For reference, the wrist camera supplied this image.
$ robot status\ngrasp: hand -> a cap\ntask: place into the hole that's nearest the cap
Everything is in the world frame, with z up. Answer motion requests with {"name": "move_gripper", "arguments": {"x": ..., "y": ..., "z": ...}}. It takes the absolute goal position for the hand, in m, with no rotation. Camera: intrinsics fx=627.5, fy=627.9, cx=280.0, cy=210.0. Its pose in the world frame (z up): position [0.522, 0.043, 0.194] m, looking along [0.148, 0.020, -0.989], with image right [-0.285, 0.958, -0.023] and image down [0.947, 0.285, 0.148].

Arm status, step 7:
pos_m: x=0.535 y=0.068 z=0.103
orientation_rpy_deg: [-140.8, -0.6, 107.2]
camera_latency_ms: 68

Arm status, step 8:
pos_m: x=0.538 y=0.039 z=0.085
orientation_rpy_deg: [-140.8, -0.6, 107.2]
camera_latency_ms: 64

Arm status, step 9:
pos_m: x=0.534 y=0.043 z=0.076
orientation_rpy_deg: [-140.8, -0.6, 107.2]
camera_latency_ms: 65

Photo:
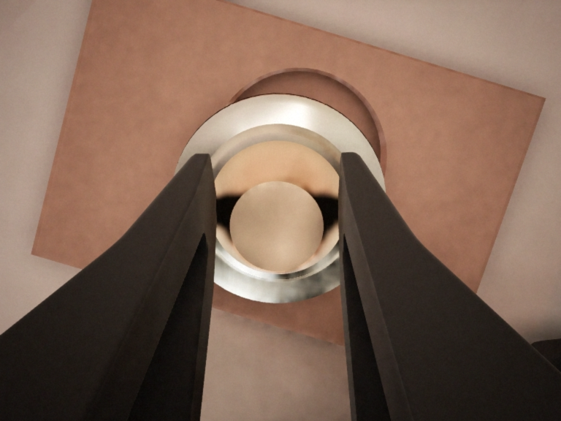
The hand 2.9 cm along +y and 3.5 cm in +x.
{"name": "move_gripper", "arguments": {"x": 0.569, "y": 0.072, "z": 0.076}}
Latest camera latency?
65 ms
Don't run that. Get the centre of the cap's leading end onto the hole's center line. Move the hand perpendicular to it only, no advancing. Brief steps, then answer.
Now at x=0.534 y=0.043 z=0.076
Move by x=-0.008 y=0.002 z=0.000
x: 0.534 - 0.008 = 0.526
y: 0.043 + 0.002 = 0.045
z: 0.076 + 0.000 = 0.076
Final answer: {"name": "move_gripper", "arguments": {"x": 0.526, "y": 0.045, "z": 0.076}}
